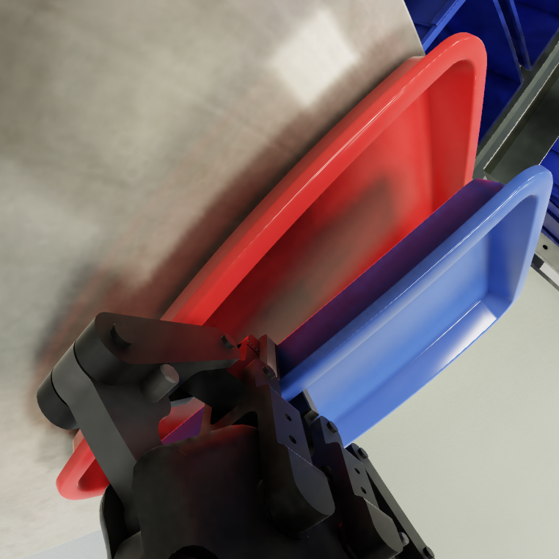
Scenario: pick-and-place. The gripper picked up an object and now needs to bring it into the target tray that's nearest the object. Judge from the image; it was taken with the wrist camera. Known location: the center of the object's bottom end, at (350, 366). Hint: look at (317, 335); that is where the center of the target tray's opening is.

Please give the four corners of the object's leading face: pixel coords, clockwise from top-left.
(119, 471), (490, 153), (481, 292), (285, 452)

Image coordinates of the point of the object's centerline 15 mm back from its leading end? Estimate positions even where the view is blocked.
(362, 383)

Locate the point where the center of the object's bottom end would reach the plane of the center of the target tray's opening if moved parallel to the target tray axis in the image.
(321, 336)

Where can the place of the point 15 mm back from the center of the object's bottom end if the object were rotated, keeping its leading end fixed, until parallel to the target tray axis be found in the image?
(365, 381)

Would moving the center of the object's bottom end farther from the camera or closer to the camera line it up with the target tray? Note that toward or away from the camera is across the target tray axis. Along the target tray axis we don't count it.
closer

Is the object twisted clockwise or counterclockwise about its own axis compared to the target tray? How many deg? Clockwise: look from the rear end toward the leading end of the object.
1° clockwise

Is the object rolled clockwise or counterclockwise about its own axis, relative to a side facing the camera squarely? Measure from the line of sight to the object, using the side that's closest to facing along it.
counterclockwise

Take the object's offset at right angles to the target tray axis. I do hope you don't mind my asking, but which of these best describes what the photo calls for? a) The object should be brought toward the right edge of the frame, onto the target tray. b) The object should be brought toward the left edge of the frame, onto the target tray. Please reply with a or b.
b

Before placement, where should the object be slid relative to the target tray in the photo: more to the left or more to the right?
It should be slid more to the left.

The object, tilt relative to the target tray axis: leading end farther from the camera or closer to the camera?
farther

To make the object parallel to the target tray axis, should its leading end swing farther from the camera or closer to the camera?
closer
